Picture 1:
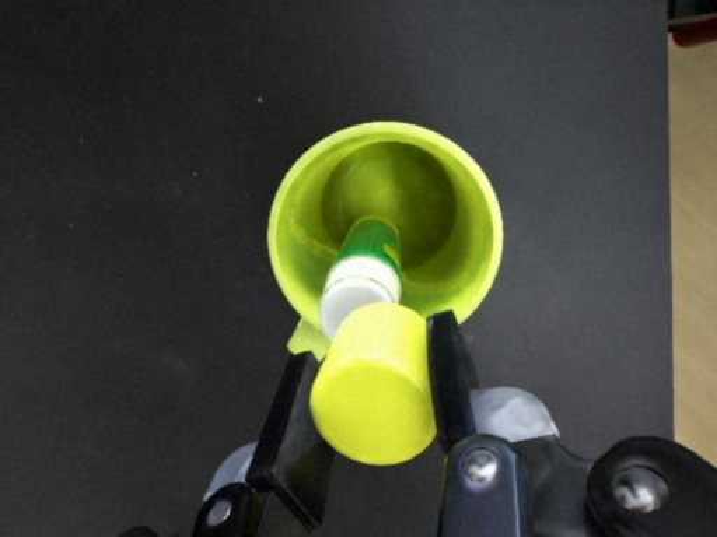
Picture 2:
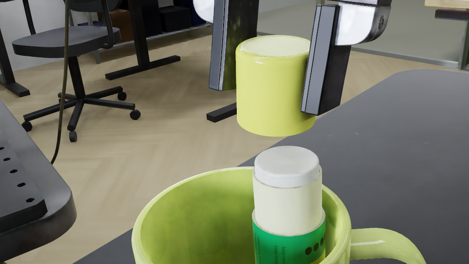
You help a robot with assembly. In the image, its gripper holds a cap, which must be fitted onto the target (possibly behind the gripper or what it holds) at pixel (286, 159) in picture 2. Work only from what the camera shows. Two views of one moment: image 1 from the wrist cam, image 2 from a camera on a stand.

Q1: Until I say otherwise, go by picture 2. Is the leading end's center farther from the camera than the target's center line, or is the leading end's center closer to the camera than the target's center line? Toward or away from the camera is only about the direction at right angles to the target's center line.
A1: farther
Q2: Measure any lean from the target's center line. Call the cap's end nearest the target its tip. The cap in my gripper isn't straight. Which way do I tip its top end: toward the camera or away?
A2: Away from the camera.
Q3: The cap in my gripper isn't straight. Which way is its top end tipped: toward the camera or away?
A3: Toward the camera.
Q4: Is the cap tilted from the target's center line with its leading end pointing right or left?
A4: left
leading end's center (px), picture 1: (385, 350)
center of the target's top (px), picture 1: (356, 319)
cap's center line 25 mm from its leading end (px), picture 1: (374, 402)
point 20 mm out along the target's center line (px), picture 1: (349, 350)
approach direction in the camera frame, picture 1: [0.09, -0.31, 0.95]
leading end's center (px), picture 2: (275, 118)
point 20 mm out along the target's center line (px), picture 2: (285, 111)
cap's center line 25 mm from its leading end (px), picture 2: (276, 57)
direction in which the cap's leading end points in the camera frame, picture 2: [0.03, 0.88, 0.47]
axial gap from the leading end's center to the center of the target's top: 13.0 mm
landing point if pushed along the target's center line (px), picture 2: (276, 147)
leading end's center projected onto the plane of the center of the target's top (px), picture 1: (386, 330)
